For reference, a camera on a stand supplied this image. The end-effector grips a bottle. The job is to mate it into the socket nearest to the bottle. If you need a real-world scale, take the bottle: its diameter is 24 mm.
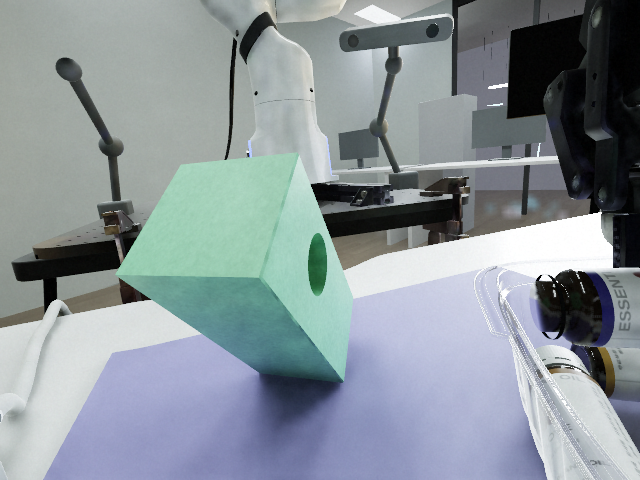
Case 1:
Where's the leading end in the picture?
(539, 306)

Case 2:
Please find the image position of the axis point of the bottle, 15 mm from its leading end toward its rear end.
(593, 306)

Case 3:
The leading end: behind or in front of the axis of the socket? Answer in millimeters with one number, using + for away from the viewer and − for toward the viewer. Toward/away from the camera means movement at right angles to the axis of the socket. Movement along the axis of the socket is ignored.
-1

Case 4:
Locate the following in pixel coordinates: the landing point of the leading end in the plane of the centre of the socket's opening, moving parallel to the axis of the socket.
(317, 297)

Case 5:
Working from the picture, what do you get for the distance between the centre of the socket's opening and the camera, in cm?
12.9 cm

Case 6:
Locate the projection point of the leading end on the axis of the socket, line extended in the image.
(535, 265)

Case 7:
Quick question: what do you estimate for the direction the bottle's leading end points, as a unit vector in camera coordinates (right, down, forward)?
[-0.97, 0.03, 0.23]

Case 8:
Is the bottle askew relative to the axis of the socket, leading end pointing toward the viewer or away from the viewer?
Toward

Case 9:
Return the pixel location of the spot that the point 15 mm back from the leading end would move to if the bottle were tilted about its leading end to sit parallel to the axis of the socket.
(595, 308)
